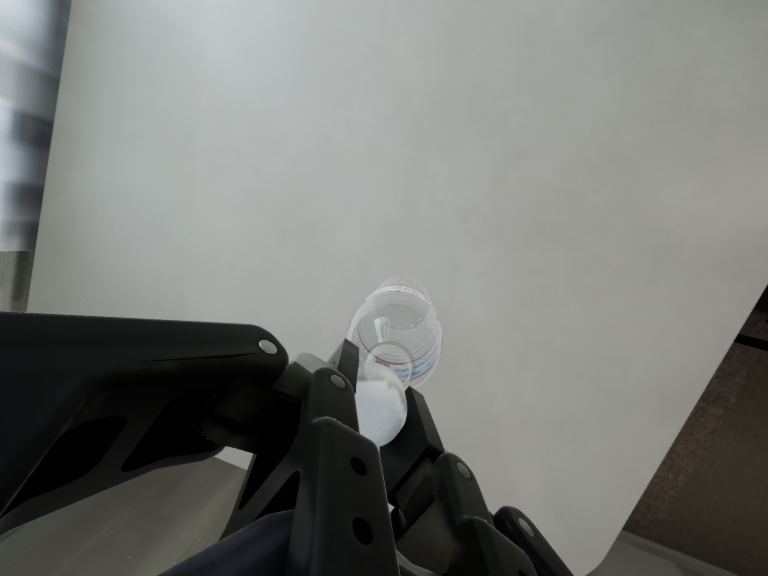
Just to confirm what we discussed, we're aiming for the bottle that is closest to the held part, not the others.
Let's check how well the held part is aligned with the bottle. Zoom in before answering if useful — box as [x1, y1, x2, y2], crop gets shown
[290, 280, 450, 440]
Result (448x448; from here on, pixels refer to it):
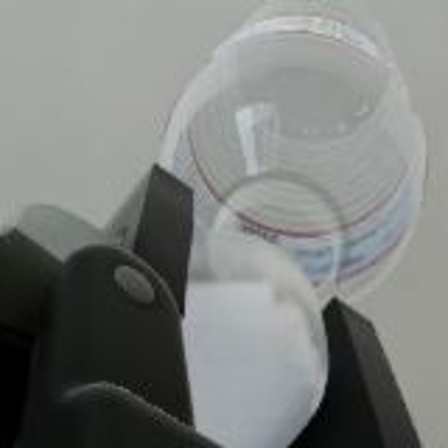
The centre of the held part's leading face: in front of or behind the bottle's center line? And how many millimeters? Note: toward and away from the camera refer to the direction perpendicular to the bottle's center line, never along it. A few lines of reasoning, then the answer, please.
Leading end at (216, 328), bottle at (271, 267)
Gap along the axis ≈ 29.5 mm
Pushed straight on, it lands at (243, 240)
Its miss has a component of 18.6 px toward the viewer
Scale that way ≈ 5.5 px/mm
Offset = 18.6 / 5.5 = 3.4 mm
=> In front, 3.4 mm
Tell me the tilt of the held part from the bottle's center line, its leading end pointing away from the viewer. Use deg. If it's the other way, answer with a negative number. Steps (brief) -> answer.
Leading end at (216, 328)
10 mm back along its center line: (217, 369)
If it were straight, that would be at (204, 369)
The difference has a component of 3.0 px toward the viewer
At about 7.44 px/mm, that's 3.0 / 7.44 = 0.4 mm
Its tail end leans asin(0.4 / 10) = 2° that way, so its leading end points away from the viewer
=> +2
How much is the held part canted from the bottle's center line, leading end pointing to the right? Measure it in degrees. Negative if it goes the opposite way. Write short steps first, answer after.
Leading end at (216, 328)
10 mm back along its center line: (217, 369)
If it were straight, that would be at (204, 369)
The difference has a component of 12.6 px to the right
At about 8.11 px/mm, that's 12.6 / 8.11 = 1.6 mm
Its tail end leans asin(1.6 / 10) = 9° that way, so its leading end points to the left
=> -9
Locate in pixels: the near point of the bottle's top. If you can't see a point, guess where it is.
(287, 206)
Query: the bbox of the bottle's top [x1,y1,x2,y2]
[207, 204, 336, 328]
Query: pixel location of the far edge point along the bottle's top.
(256, 326)
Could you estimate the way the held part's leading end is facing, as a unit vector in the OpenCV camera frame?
[-0.06, -0.14, 0.99]
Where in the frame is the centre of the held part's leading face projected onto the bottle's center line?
(251, 362)
